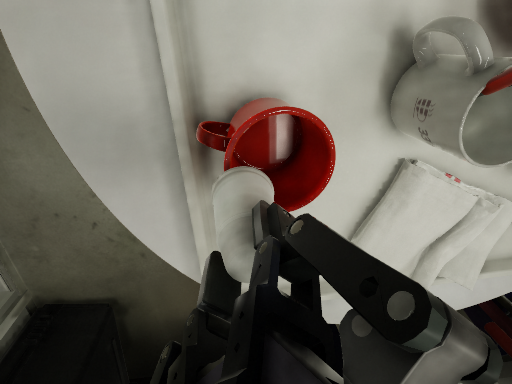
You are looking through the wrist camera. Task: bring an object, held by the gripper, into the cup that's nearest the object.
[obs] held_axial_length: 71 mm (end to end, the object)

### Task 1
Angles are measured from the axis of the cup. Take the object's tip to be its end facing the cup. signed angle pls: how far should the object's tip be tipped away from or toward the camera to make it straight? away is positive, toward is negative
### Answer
+4°

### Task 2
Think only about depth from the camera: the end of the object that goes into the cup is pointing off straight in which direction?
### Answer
Toward the camera

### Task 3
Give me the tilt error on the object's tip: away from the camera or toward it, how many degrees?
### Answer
Toward the camera, 4°

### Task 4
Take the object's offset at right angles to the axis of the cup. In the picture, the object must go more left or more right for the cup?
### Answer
More right

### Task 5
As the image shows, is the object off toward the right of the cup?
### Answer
No

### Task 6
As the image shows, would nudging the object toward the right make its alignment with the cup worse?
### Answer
No
